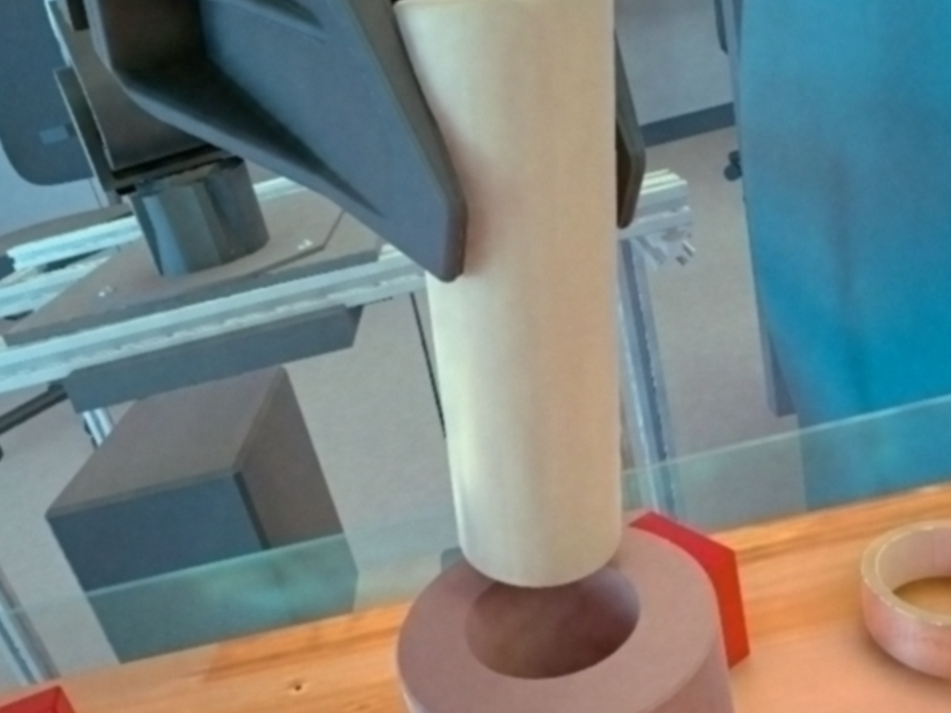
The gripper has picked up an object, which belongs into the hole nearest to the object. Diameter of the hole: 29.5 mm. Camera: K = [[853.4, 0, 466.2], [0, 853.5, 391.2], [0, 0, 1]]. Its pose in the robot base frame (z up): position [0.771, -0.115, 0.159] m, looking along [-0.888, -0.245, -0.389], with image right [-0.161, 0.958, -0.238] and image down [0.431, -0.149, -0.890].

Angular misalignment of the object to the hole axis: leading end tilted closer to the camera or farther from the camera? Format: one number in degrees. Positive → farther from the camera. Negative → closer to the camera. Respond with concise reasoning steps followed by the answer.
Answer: If it were straight, the object would be seen about 57° from end-on
It's seen about 52° from end-on
Its top leans 57 - 52 = 5° closer to the camera, so its leading end points farther from the camera
=> 5
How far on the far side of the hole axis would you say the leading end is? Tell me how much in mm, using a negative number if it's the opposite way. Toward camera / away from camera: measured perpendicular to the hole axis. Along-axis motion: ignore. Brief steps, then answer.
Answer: Leading end at (539, 535), hole at (550, 613)
Gap along the axis ≈ 5.3 mm
Pushed straight in, it lands at (545, 559)
Its miss has a component of 54.2 px farther from the camera
Scale that way ≈ 3.53 px/mm
Offset = 54.2 / 3.53 = 15.4 mm
=> 15.4
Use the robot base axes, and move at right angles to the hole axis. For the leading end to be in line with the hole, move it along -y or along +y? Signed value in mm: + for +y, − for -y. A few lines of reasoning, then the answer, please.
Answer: Move right ≈ -1.5 mm, along [-0.23, 0.97, 0.00]
Move farther from the camera ≈ -15.3 mm, along [-0.97, -0.23, 0.00]
y: -1.5 × 0.97 + -15.3 × -0.23 = 2.1 mm
=> 2.1
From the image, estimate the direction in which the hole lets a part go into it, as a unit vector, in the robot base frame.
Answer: [0.00, 0.00, -1.00]
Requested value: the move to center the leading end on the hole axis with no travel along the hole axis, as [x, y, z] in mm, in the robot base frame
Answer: [15.3, 2.1, 0.0]
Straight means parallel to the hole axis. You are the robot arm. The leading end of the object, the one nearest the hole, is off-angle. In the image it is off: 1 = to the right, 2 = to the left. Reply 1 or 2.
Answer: 2
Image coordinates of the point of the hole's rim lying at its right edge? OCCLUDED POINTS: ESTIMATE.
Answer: (637, 593)
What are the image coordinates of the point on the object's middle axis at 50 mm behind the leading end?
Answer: (520, 272)
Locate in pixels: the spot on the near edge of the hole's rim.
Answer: (565, 675)
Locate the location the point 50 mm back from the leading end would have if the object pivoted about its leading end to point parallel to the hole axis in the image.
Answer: (474, 272)
